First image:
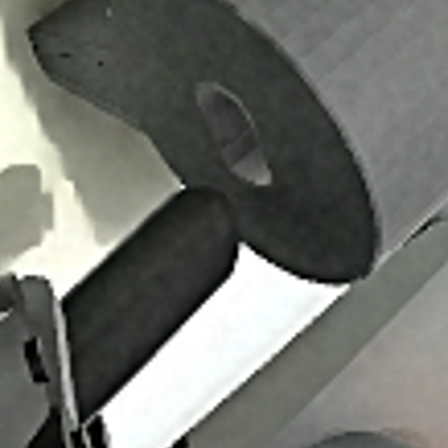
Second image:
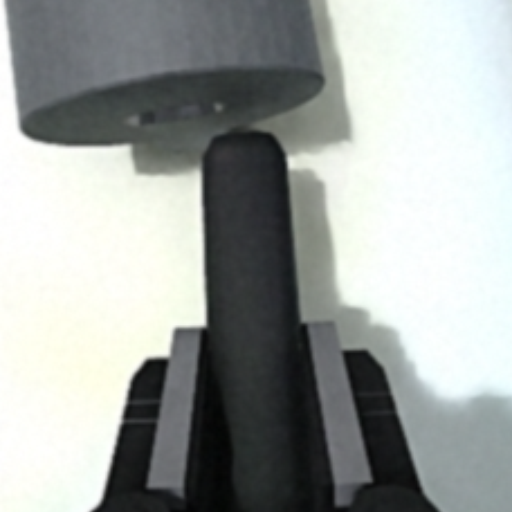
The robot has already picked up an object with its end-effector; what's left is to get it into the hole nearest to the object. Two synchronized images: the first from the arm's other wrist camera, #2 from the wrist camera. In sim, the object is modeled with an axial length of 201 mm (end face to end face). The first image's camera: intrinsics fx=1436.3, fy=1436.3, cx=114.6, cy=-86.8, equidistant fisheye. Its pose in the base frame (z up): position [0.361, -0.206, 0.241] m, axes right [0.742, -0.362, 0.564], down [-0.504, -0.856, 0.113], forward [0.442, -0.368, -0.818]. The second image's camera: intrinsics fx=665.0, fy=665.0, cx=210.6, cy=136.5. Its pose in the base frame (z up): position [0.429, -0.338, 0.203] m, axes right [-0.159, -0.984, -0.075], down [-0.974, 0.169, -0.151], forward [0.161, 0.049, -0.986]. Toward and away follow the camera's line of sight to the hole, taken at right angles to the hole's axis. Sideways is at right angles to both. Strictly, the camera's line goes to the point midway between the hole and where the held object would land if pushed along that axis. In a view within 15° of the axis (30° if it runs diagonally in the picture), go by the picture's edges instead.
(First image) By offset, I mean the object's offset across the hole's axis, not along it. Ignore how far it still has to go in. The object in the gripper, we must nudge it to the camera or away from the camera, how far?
To the camera, 9.7 mm.

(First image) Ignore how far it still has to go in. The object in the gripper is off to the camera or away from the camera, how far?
Away from the camera, 9.7 mm.

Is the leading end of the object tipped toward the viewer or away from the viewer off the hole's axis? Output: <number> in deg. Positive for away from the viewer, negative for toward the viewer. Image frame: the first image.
15.5

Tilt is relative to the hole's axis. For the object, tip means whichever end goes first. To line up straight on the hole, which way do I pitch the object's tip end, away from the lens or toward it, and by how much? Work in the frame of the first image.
Toward the lens, 15.5°

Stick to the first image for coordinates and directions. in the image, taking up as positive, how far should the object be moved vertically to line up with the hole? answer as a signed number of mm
+8.4 mm

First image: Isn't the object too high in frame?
No
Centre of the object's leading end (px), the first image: (220, 215)
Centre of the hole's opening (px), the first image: (234, 136)
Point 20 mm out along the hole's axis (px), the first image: (141, 211)
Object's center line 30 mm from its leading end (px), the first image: (108, 327)
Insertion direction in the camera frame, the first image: [0.74, -0.50, 0.44]
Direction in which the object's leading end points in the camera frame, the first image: [0.60, -0.43, 0.67]
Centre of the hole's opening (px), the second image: (175, 114)
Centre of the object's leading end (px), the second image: (242, 136)
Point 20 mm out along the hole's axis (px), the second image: (190, 212)
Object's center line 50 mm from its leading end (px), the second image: (258, 400)
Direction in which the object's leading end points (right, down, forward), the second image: [-0.04, -0.91, 0.40]
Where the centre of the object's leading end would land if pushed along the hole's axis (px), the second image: (237, 106)
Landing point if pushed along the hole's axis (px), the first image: (248, 192)
